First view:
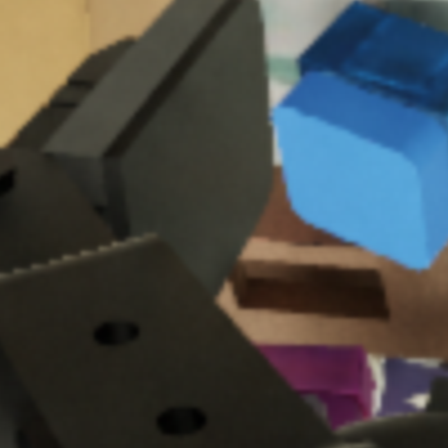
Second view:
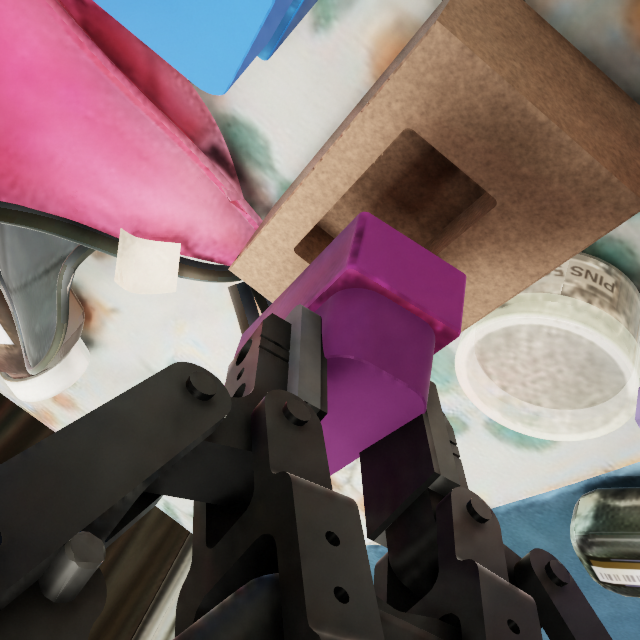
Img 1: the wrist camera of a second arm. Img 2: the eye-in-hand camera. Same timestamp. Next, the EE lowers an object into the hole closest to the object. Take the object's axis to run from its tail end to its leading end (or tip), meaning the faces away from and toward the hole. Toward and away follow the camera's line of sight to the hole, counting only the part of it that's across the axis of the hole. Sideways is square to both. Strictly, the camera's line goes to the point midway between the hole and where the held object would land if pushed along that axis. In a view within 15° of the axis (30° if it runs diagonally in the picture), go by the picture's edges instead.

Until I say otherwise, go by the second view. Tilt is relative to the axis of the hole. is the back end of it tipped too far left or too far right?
right

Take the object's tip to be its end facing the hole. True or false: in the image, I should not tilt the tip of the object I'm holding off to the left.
True

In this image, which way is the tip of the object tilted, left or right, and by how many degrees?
Left, 11 degrees
